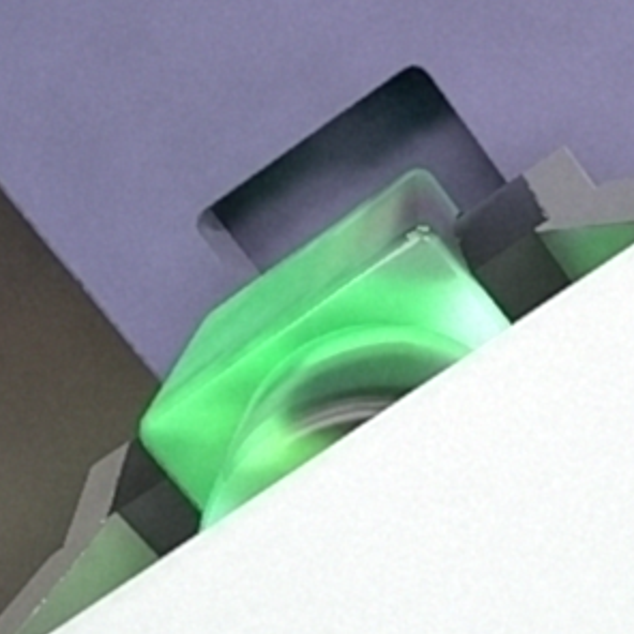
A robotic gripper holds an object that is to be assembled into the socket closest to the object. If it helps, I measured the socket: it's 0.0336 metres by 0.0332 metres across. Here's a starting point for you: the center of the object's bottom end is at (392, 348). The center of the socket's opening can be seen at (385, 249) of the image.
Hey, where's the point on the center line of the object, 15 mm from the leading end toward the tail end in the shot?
(390, 391)

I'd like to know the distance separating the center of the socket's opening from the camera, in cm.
14.3 cm

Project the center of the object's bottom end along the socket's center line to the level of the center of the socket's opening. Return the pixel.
(390, 332)

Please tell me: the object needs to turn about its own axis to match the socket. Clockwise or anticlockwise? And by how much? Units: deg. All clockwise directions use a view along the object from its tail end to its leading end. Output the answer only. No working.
Clockwise, 1°

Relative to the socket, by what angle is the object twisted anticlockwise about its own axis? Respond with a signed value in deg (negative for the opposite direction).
1

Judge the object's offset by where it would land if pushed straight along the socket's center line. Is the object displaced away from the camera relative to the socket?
Yes

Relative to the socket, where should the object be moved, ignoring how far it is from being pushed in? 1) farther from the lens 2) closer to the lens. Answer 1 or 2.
2

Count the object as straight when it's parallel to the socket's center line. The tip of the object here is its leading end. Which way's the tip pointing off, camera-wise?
Away from the camera.
